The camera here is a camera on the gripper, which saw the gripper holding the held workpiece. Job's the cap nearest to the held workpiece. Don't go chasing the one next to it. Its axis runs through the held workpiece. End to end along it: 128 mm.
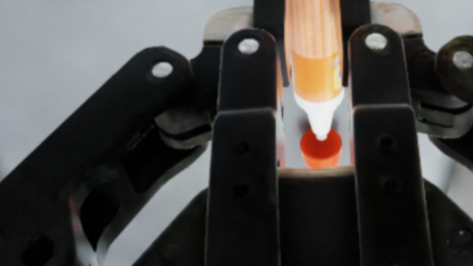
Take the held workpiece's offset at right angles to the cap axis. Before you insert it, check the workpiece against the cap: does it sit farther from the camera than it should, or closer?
Farther

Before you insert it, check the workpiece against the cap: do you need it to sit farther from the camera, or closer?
Closer

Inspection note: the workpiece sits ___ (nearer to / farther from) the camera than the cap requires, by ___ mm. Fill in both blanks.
Farther from, 1.8 mm
